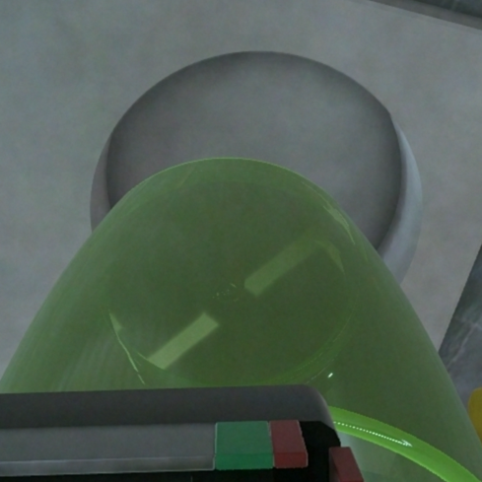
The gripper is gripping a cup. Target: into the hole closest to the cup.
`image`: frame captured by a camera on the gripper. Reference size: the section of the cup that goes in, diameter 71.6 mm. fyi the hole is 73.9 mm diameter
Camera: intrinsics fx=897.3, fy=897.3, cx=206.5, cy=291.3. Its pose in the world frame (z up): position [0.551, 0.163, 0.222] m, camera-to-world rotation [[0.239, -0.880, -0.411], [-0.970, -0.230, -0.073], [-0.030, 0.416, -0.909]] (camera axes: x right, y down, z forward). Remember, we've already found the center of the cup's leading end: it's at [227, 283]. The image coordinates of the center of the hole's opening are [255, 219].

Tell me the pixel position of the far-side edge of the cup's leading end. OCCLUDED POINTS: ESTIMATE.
[229, 391]
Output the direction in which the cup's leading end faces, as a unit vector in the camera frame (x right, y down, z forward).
[0.02, -0.54, 0.84]
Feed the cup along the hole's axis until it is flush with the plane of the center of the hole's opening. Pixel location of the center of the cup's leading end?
[227, 268]
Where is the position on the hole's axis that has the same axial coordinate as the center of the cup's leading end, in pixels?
[255, 233]
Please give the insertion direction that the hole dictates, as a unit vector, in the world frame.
[0.00, 0.00, -1.00]
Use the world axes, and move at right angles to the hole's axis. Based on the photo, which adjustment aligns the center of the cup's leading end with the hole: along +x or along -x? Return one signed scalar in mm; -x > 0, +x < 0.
-12.9
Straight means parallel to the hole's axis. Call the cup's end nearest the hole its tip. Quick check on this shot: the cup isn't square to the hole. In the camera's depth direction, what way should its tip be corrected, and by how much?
Away from the camera, 8°
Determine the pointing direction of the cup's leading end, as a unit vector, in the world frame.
[0.14, 0.04, -0.99]
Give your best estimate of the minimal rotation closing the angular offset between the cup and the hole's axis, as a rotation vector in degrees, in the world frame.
[-2, 8, 0]
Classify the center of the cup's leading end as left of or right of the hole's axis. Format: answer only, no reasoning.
Left
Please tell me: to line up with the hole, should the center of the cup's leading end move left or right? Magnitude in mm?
Right, 6.4 mm
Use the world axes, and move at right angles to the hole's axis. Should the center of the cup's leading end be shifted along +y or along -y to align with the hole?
-y
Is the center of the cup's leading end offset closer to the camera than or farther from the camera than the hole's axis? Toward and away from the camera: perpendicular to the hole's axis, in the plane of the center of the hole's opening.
Farther
